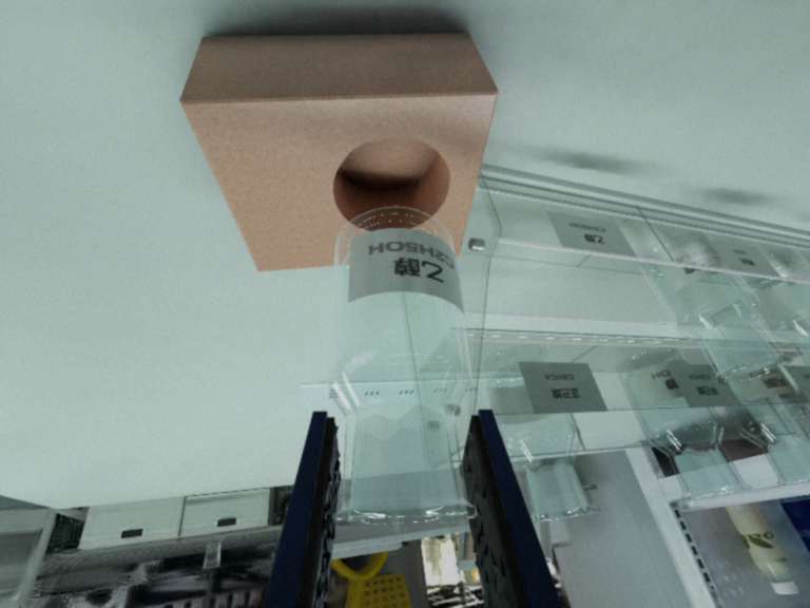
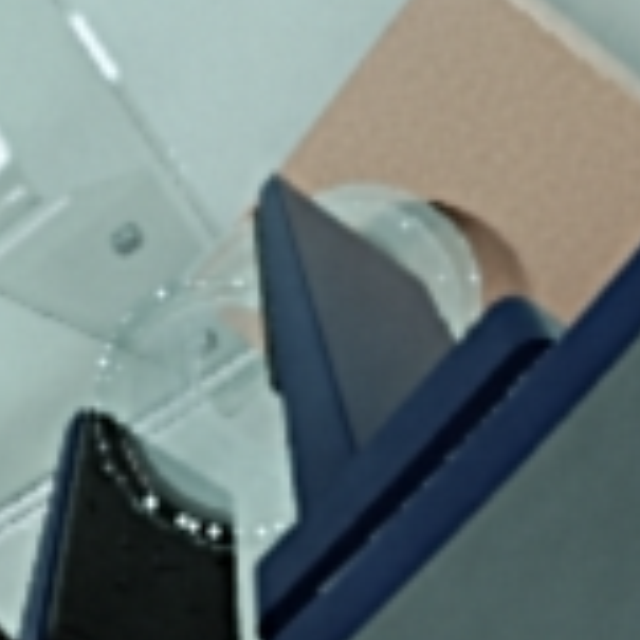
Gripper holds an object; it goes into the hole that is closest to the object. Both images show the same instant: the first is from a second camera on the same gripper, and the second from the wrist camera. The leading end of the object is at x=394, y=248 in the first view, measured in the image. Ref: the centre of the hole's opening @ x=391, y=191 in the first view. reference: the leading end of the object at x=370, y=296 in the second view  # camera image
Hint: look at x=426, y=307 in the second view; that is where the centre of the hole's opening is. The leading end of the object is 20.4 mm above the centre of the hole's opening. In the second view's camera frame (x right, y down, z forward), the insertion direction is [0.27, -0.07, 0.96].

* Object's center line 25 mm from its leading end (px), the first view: x=396, y=304
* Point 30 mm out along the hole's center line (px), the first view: x=401, y=250
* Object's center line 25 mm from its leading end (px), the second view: x=341, y=320
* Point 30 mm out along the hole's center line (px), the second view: x=393, y=347
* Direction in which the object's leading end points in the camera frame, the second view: [0.23, 0.00, 0.97]
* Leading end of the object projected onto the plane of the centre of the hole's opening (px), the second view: x=395, y=272
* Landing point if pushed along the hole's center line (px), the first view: x=388, y=210

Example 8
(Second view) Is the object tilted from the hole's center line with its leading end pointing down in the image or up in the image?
Down

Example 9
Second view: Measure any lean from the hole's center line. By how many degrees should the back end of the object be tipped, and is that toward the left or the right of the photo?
2°, toward the left.

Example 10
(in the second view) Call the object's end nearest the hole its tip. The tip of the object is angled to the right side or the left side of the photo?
It is angled to the left side.

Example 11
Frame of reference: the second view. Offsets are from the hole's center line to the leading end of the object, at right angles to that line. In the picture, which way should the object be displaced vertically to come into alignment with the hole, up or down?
Down

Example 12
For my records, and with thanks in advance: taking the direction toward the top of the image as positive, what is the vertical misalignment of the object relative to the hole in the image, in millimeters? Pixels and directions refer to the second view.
+7.1 mm
